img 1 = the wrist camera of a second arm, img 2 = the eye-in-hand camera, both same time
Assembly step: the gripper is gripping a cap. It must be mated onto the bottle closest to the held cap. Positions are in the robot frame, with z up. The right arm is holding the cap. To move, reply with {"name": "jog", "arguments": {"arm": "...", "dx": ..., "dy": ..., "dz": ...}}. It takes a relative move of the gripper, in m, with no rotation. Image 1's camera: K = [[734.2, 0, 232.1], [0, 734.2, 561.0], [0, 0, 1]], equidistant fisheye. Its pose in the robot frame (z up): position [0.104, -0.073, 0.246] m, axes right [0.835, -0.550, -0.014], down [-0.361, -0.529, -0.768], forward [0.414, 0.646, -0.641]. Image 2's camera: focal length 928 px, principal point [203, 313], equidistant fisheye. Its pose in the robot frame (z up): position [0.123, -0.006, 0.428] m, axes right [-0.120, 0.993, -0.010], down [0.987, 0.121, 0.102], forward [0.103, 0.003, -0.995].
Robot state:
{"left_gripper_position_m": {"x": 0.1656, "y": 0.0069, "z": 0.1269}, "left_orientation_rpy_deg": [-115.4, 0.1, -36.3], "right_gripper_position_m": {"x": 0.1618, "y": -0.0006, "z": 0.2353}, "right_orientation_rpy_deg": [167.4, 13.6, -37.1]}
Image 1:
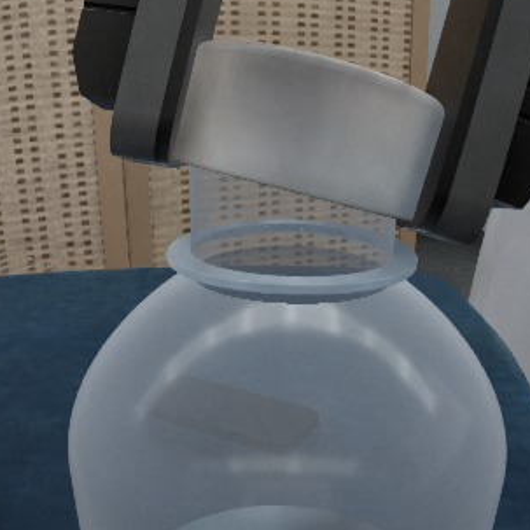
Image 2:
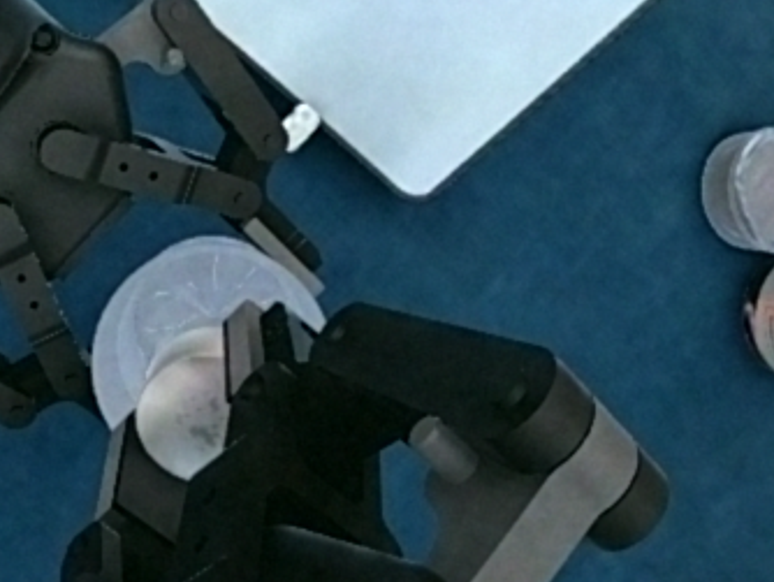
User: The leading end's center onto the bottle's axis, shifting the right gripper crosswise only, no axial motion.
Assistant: {"name": "jog", "arguments": {"arm": "right", "dx": 0.0000, "dy": -0.0002, "dz": 0.0000}}
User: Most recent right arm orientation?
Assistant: [167.4, 13.6, -37.1]
